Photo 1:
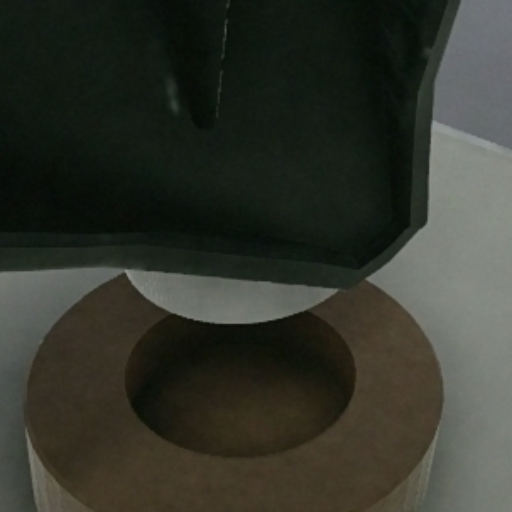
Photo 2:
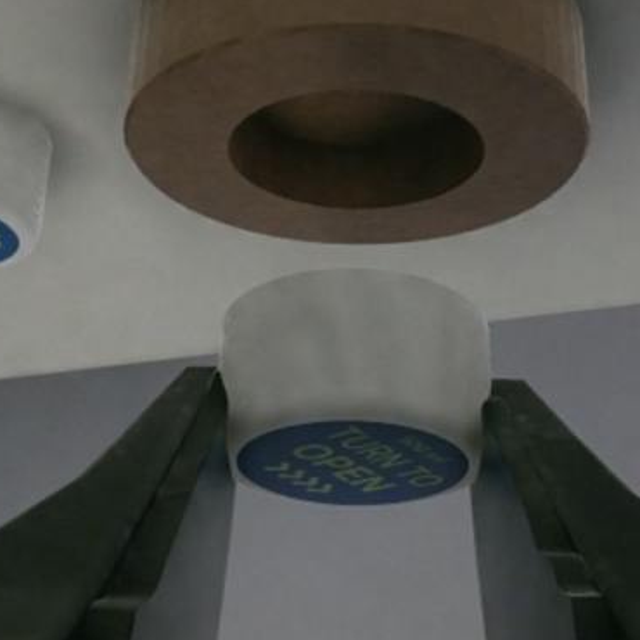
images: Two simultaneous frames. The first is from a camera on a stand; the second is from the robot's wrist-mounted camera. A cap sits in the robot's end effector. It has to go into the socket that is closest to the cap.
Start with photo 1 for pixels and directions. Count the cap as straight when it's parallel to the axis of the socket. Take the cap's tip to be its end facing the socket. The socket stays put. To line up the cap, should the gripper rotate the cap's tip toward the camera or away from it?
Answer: Rotate the tip 4° toward the camera.

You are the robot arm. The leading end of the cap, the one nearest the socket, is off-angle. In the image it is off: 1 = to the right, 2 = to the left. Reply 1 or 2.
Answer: 1

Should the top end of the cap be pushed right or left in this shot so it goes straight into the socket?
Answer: Right.
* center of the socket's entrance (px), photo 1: (243, 369)
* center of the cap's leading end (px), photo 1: (247, 237)
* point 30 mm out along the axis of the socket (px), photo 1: (250, 189)
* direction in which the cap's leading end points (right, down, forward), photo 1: [-0.07, 0.77, 0.63]
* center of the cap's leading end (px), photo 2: (354, 332)
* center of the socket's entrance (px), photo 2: (356, 154)
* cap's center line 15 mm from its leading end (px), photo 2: (352, 458)
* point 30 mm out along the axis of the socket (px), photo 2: (353, 394)
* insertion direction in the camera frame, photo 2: [0.02, -0.90, 0.44]
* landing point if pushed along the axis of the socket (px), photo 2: (356, 153)
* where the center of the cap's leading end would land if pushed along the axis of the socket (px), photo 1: (241, 370)
